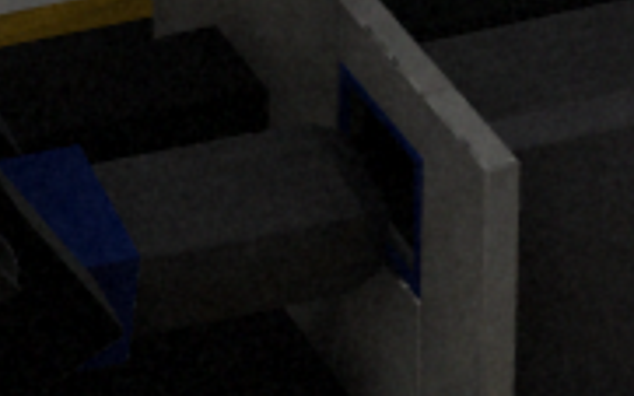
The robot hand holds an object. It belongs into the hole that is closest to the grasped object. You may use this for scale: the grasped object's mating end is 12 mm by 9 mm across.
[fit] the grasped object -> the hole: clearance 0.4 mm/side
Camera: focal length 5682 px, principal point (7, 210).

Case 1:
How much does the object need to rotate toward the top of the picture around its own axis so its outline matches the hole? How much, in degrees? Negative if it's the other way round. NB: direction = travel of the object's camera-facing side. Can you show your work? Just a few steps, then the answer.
Across its leading end, its midline runs from (338, 157) to (390, 244)
Matched to the hole, that would run from (337, 168) to (391, 233)
So it's rolled about 12° toward the bottom of the picture
=> 12

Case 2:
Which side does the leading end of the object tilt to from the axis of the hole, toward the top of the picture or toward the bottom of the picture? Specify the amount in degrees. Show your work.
Leading end at (364, 200)
20 mm back along its center line: (138, 245)
If it were straight, that would be at (138, 251)
The difference has a component of 5.7 px toward the top of the picture
At about 12.31 px/mm, that's 5.7 / 12.31 = 0.5 mm
Its tail end leans asin(0.5 / 20) = 1° that way, so its leading end points toward the bottom of the picture
=> Down, 1°

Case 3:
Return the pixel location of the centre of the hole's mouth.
(378, 179)

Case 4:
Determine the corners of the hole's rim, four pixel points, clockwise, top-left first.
(345, 86), (412, 165), (410, 274), (345, 193)

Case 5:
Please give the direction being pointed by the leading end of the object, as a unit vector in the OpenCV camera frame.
[0.93, -0.18, 0.31]

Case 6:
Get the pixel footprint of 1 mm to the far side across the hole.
4.2

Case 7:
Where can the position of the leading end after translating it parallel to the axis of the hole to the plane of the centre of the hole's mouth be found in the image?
(377, 197)

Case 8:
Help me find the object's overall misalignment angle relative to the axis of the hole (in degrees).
2°
